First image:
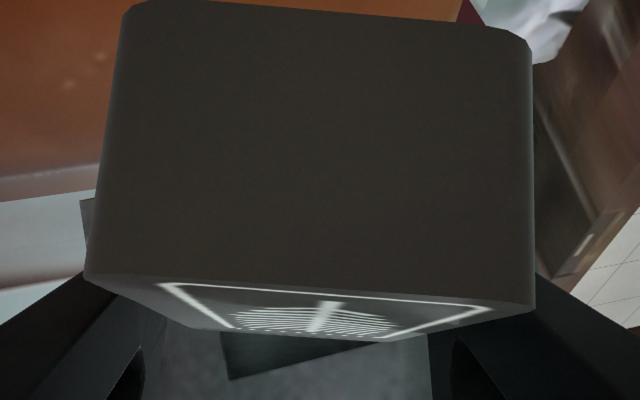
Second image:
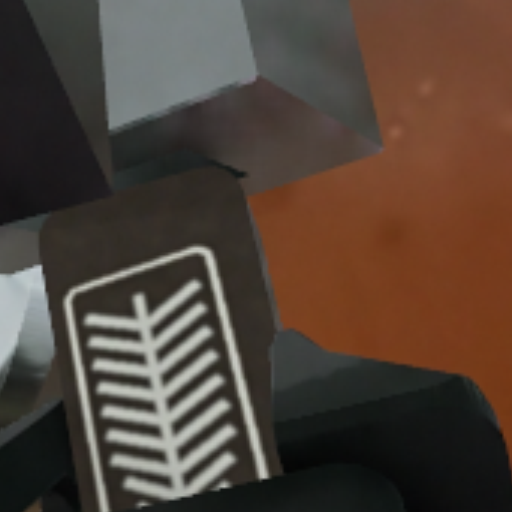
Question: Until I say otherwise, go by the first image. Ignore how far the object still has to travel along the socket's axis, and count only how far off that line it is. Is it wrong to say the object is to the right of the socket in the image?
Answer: Yes

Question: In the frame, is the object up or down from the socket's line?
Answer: It's up from the line in the frame.

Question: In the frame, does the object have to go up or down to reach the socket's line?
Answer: It has to go down in the frame.

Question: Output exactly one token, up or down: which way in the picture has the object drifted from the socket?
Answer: up

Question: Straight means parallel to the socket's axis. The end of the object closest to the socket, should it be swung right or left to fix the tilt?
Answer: It should be swung left.

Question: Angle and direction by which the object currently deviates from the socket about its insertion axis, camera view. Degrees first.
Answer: 18° clockwise

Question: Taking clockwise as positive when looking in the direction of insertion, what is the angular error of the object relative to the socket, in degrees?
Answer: 18°

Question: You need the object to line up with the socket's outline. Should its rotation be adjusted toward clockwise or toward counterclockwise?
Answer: It should be adjusted toward counterclockwise.

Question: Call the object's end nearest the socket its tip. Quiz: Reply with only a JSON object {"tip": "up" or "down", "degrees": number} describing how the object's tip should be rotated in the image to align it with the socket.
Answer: {"tip": "down", "degrees": 7}

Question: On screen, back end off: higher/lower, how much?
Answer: Lower, 7°
